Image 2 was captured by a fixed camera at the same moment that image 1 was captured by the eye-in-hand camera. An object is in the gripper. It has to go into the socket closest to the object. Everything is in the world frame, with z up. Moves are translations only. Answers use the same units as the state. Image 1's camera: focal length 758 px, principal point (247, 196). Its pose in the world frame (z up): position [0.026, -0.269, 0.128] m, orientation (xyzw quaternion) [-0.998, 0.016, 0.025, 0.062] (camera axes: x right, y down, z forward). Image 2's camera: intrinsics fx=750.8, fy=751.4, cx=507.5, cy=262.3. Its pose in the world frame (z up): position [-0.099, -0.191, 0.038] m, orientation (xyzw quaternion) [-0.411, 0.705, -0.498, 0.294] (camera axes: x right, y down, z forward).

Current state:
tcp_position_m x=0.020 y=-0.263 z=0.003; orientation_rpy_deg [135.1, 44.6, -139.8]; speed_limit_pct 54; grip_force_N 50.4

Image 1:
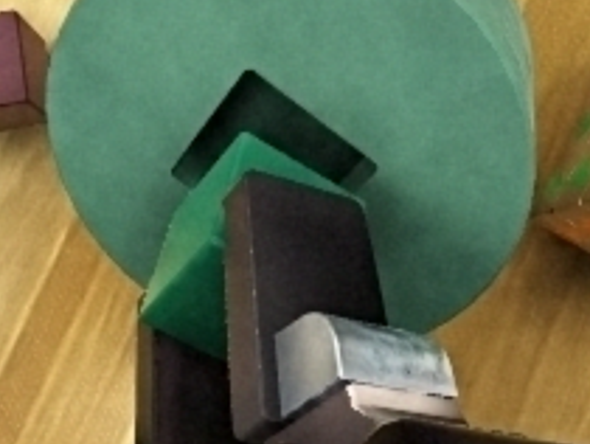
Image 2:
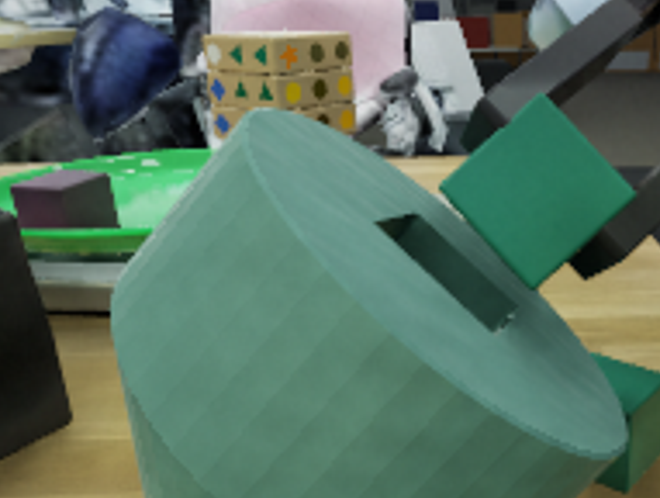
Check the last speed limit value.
54%
